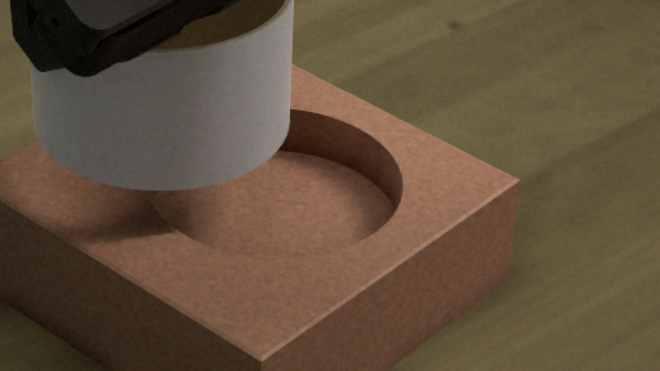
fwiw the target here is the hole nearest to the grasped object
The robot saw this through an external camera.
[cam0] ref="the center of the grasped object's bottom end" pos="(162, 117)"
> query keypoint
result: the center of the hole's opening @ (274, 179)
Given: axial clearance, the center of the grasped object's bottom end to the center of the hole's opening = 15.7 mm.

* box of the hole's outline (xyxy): [145, 107, 403, 258]
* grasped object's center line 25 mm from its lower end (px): (161, 48)
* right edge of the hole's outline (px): (402, 181)
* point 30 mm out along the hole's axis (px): (277, 99)
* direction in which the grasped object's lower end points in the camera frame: [-0.04, 0.82, 0.57]
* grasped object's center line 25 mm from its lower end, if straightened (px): (162, 49)
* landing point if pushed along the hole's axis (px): (162, 158)
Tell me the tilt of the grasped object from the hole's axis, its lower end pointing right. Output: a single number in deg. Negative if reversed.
0
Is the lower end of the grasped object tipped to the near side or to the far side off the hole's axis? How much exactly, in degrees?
near side, 1°
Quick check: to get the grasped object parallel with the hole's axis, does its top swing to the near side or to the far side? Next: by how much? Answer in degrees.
near side, 1°
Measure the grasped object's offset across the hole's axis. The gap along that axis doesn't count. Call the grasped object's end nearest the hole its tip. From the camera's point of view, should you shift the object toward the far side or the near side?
The near side
